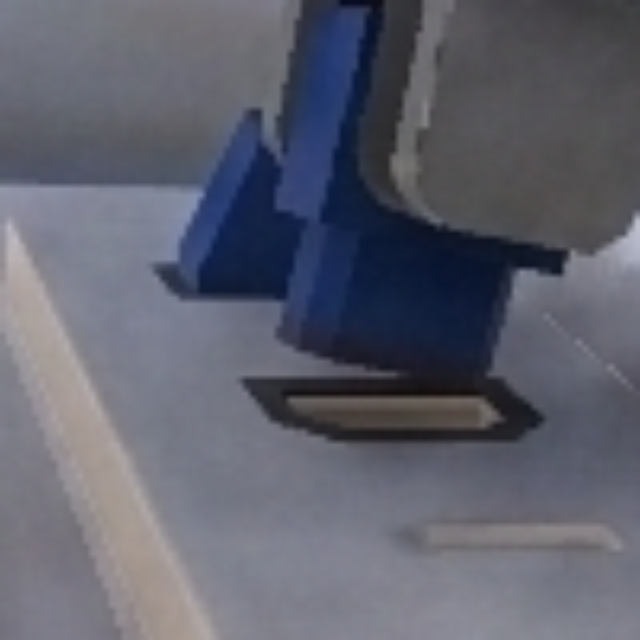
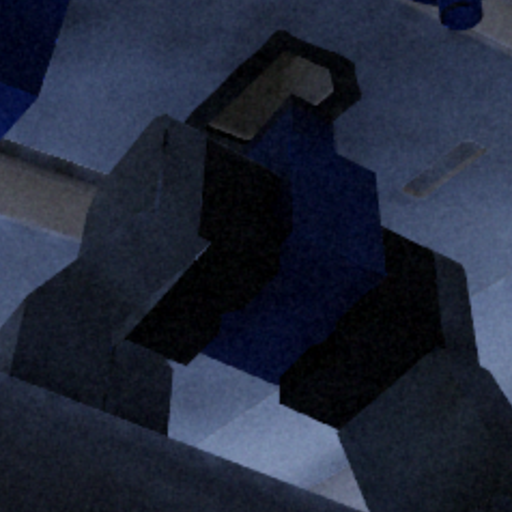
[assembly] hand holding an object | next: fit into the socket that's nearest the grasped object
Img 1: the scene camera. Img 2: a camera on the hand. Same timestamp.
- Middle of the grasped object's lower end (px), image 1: (384, 366)
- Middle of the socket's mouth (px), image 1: (400, 408)
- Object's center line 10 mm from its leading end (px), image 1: (413, 246)
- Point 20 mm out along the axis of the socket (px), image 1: (427, 172)
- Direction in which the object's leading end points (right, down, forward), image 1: [-0.23, 0.96, 0.17]
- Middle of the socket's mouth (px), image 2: (276, 104)
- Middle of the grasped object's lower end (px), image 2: (280, 150)
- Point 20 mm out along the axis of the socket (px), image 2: (278, 241)
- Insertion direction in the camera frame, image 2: [-0.06, -0.78, 0.63]
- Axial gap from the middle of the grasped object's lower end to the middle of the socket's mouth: 4.4 mm
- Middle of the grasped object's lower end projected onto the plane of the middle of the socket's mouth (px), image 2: (280, 121)
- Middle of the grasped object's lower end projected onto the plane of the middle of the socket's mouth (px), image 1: (378, 418)
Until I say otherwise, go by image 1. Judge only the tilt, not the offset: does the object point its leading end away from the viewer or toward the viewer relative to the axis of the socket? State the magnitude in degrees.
Toward, 11°
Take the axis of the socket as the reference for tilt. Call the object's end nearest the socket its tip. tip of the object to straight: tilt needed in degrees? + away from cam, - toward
+11°
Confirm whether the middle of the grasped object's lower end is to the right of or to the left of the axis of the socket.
Left
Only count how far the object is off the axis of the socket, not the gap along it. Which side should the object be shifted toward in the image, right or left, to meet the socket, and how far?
Right, 1.7 mm
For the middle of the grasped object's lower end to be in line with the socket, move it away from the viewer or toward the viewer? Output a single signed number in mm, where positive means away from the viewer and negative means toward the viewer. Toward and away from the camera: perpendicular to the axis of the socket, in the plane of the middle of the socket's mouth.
3.1
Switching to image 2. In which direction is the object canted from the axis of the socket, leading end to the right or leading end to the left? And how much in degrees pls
0°
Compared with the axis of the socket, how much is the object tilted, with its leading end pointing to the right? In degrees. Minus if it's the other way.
0
